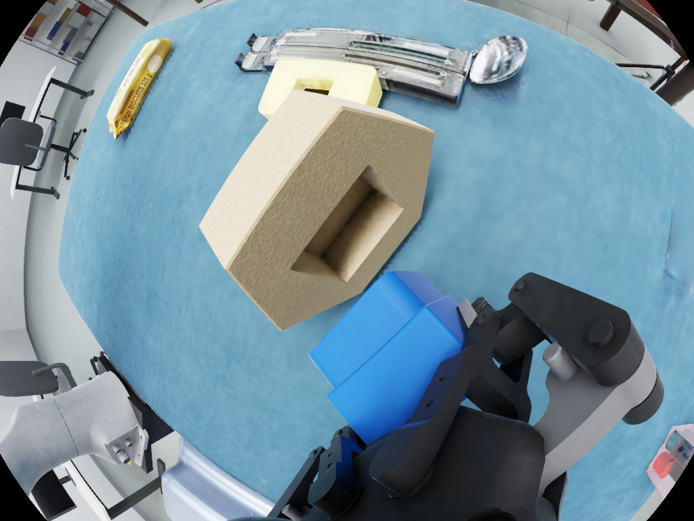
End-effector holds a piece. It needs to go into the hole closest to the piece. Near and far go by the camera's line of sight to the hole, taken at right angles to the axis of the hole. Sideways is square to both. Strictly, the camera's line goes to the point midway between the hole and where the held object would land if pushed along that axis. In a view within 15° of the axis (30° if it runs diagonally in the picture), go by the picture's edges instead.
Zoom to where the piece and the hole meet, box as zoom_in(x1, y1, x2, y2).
zoom_in(160, 10, 530, 380)
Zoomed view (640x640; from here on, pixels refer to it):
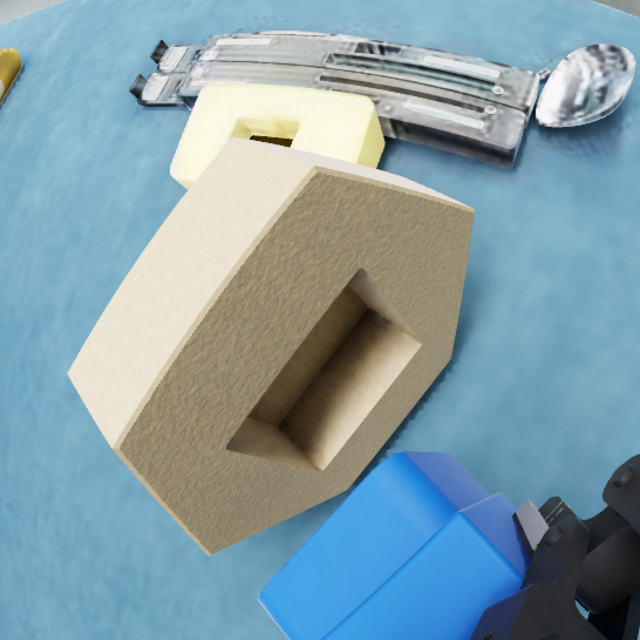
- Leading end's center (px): [362, 522]
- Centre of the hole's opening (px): [338, 387]
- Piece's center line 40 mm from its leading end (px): [451, 623]
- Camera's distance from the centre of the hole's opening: 16.0 cm
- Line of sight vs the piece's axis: 78 deg
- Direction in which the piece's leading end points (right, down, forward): [-0.62, -0.68, 0.39]
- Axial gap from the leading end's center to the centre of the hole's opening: 38.8 mm
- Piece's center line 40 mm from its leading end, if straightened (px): [459, 616]
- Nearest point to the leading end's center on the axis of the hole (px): [423, 459]
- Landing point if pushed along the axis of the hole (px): [281, 443]
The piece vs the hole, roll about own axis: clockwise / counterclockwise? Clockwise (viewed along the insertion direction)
Counterclockwise
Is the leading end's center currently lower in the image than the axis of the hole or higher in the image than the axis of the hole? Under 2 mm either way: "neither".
Lower
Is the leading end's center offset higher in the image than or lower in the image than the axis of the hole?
Lower
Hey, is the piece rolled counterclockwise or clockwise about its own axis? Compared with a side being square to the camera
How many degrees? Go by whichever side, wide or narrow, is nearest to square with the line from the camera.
Counterclockwise, 23 deg
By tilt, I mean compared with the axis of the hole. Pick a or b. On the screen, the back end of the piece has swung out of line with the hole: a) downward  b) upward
a
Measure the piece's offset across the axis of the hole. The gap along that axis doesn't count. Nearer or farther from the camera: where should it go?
farther
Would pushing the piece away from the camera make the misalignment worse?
No
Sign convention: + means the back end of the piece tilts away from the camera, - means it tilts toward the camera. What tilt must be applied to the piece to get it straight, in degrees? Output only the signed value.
-3
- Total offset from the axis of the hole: 27.0 mm
